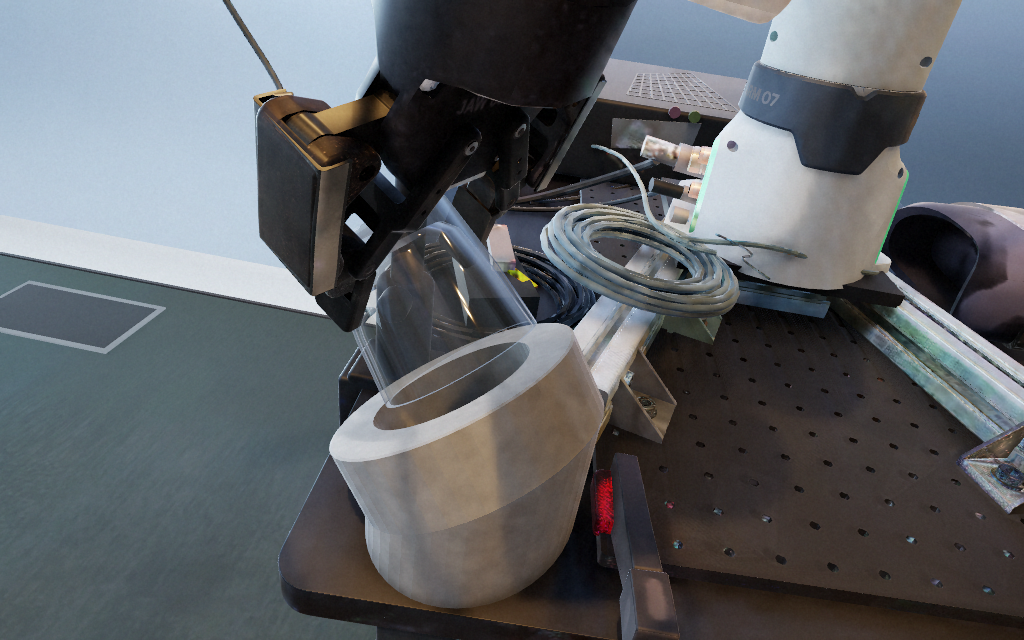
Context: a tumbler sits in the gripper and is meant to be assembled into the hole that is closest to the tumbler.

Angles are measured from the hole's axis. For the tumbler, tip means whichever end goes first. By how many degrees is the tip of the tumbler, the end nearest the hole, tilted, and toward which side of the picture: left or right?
3° to the right

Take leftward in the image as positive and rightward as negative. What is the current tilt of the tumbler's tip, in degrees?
-3°

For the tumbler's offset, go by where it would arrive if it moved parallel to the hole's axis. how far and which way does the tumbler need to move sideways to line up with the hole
8.4 mm left

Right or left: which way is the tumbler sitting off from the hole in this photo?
right

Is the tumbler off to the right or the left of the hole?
It's off to the right.

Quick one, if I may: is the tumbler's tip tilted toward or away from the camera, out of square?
Toward

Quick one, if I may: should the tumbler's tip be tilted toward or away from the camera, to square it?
Away

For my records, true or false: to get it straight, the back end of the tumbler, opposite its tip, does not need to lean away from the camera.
True

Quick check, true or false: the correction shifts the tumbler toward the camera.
False

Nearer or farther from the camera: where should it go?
farther
